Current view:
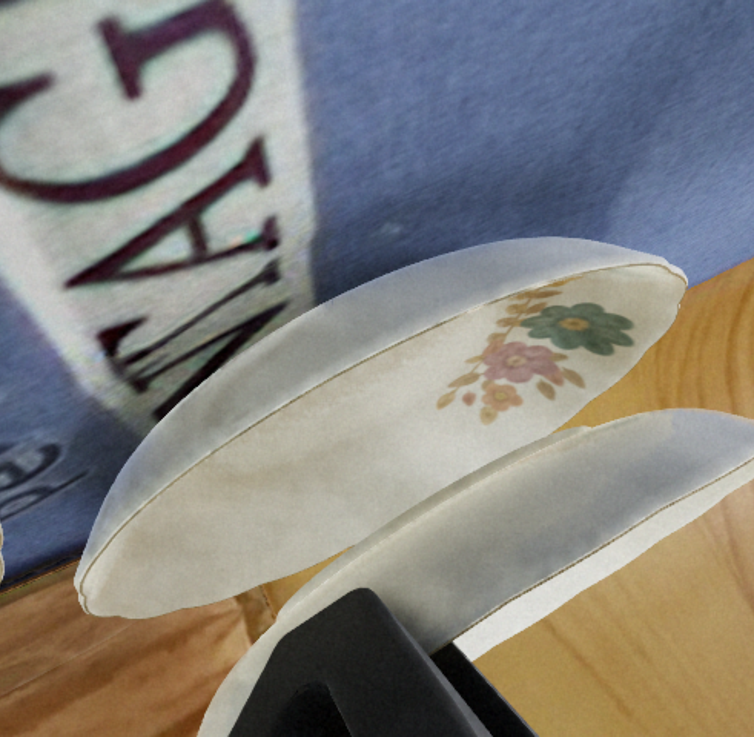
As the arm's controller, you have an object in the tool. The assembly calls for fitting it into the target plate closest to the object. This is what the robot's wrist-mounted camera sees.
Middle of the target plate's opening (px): x=398, y=457
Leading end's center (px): x=438, y=528
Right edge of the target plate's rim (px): x=673, y=308
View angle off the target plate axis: 77°
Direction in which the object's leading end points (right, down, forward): [-0.51, -0.81, 0.29]
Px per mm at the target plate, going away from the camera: 1.3
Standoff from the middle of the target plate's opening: 14 mm
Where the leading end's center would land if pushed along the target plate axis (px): x=400, y=458
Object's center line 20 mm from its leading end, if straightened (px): x=496, y=635
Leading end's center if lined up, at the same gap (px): x=437, y=529
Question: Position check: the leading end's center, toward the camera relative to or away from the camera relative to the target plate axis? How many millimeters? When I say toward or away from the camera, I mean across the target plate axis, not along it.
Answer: Away, 1 mm
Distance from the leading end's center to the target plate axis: 1 mm
